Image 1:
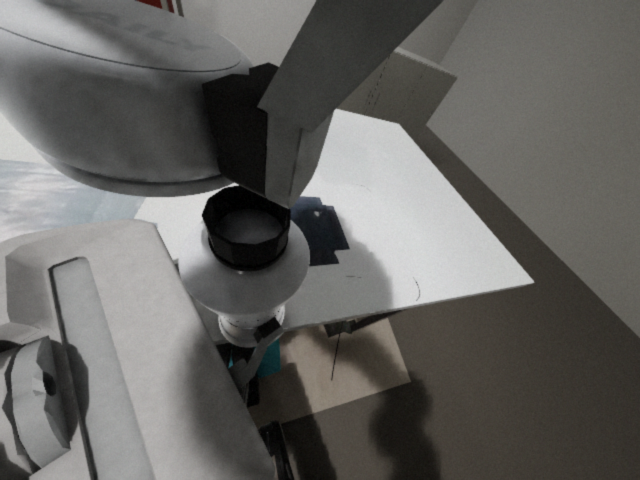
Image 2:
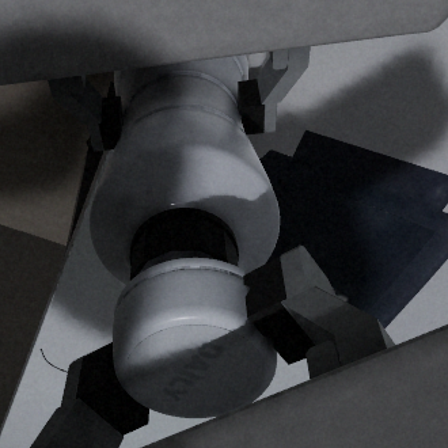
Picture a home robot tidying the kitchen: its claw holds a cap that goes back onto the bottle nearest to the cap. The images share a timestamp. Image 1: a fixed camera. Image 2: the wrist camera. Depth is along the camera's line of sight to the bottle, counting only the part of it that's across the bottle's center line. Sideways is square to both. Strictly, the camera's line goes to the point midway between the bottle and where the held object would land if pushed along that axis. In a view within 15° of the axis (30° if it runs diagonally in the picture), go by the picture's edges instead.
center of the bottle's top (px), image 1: (250, 212)
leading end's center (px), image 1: (171, 139)
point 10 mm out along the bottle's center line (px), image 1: (249, 194)
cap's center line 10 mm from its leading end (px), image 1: (154, 90)
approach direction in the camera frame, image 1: [-0.27, 0.56, 0.78]
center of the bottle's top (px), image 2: (184, 289)
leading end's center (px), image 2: (192, 317)
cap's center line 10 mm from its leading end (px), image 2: (193, 345)
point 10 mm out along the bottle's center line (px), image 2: (184, 311)
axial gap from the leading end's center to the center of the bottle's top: 30.9 mm
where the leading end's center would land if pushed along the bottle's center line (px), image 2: (190, 244)
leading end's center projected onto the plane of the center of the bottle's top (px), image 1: (200, 221)
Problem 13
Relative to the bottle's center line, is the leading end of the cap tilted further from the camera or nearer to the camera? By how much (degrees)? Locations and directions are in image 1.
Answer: 0°
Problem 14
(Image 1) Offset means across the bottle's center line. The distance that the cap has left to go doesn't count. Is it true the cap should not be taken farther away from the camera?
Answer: No
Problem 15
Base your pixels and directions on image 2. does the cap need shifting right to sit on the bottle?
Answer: no
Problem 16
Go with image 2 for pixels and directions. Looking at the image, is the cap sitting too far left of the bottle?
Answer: No
